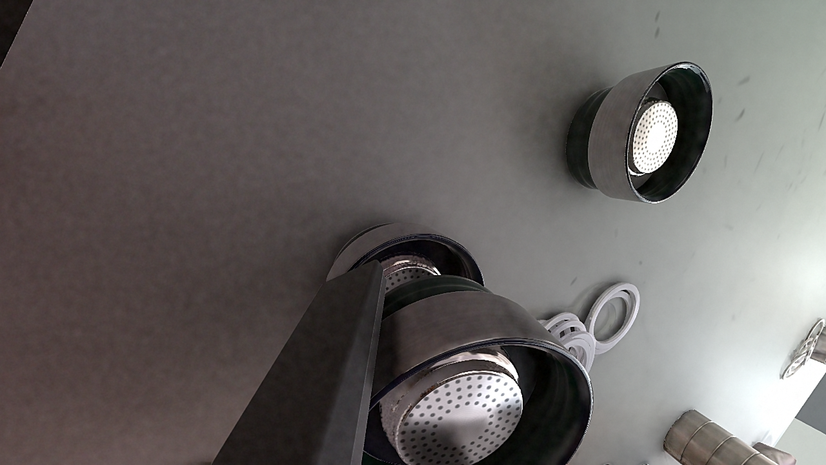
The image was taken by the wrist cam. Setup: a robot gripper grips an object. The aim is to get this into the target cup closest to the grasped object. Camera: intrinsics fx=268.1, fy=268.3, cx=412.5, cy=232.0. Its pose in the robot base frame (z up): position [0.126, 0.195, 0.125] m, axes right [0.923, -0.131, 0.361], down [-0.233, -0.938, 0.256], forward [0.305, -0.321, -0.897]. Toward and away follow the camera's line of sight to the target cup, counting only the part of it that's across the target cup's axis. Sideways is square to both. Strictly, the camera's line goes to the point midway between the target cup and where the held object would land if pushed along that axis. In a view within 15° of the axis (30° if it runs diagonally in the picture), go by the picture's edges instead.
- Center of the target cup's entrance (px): (414, 315)
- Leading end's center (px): (430, 346)
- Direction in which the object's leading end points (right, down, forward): [-0.22, -0.32, 0.92]
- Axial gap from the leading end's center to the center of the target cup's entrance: 12 mm
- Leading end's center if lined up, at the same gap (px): (426, 332)

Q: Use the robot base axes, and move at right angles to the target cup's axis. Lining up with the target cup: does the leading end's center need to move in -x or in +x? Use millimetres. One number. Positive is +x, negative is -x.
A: -1

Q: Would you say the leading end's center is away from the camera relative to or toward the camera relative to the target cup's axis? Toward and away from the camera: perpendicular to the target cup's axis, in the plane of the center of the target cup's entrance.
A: Away

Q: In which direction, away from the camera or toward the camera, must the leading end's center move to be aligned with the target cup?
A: Toward

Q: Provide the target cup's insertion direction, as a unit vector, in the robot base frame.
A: [0.00, 0.00, -1.00]

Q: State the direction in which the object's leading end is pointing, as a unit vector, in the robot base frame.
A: [0.15, 0.04, -0.99]

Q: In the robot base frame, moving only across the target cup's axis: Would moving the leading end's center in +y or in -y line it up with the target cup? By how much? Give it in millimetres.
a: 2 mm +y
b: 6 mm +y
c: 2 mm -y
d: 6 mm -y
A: b

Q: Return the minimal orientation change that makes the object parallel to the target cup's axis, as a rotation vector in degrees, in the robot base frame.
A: [-2, 9, 0]

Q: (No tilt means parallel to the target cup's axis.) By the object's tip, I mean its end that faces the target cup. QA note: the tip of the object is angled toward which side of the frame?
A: Right

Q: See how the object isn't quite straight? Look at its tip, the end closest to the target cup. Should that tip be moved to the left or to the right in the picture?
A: Left
